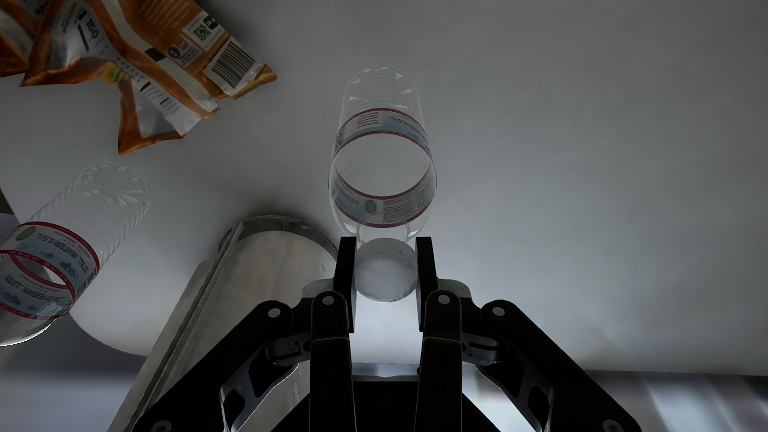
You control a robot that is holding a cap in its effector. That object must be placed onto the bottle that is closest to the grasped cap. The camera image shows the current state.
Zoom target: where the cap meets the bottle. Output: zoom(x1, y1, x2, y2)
zoom(310, 180, 440, 310)
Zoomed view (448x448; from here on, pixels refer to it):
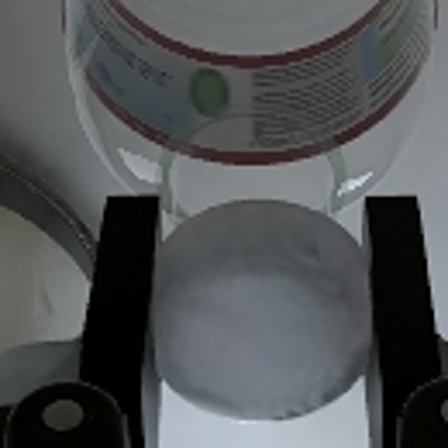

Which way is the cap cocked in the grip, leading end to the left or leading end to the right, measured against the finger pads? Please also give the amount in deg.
1 degree right

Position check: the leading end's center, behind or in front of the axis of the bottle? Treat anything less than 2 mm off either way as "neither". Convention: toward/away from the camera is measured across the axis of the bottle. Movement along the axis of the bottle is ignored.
in front

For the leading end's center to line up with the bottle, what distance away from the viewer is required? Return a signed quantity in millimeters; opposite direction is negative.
+6.9

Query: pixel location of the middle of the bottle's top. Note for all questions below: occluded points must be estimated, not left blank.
[250, 227]

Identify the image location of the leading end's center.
[260, 285]

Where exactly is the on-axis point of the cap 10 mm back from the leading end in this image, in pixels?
[259, 339]

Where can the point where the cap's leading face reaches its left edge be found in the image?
[148, 283]

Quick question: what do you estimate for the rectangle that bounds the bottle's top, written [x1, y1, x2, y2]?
[171, 162, 331, 288]

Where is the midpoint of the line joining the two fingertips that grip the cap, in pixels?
[259, 250]

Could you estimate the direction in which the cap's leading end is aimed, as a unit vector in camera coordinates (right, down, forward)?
[0.01, -0.57, 0.82]

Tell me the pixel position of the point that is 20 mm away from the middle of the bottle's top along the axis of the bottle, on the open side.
[248, 324]

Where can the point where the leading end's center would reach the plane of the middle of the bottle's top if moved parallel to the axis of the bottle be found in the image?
[262, 188]

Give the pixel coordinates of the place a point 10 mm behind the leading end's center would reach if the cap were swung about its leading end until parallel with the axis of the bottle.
[259, 339]
